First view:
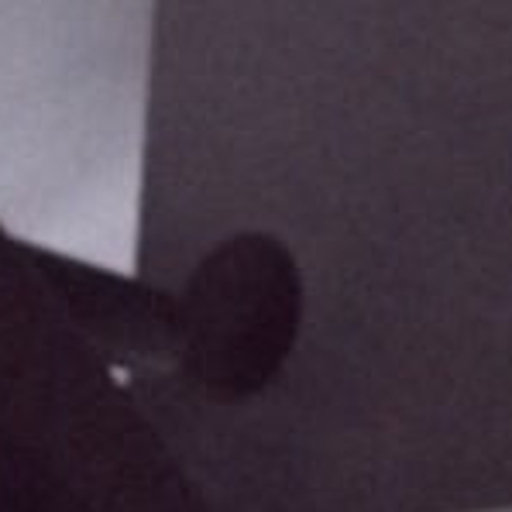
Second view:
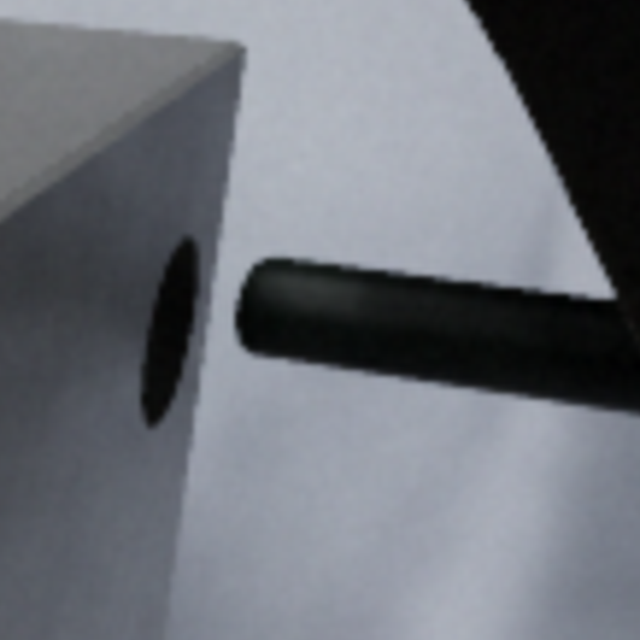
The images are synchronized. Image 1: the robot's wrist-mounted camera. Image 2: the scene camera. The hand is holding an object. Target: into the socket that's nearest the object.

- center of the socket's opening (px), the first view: (237, 318)
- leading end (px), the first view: (166, 336)
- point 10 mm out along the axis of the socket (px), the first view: (83, 267)
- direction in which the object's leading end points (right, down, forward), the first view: [0.72, 0.22, 0.66]
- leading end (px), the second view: (242, 303)
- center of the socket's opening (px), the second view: (170, 333)
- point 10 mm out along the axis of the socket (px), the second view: (407, 369)
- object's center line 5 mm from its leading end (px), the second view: (359, 319)
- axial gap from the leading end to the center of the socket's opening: 2.5 mm
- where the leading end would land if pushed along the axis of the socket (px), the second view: (186, 295)
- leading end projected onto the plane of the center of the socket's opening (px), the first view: (203, 348)

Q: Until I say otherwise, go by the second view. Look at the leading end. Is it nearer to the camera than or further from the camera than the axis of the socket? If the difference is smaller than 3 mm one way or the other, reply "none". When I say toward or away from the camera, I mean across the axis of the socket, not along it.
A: none

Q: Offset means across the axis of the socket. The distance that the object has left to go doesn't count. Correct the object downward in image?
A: Yes

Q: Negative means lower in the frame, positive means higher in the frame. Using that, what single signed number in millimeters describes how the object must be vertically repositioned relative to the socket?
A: -1.7 mm

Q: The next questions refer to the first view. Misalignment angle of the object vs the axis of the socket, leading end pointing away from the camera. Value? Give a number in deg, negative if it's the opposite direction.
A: 0.6
